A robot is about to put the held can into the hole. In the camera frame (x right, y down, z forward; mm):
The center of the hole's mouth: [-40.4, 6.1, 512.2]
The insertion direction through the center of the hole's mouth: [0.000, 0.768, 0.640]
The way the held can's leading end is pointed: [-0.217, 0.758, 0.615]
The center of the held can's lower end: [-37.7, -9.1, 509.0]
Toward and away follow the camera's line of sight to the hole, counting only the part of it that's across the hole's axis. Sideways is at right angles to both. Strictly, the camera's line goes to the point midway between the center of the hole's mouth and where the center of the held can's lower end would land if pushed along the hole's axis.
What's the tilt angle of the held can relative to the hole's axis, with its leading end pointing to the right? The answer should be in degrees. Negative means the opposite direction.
-13

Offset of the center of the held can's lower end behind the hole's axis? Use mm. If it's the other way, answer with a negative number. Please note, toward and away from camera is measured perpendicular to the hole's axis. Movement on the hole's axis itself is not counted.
+7

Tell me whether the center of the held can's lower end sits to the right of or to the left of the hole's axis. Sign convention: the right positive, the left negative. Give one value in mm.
+3
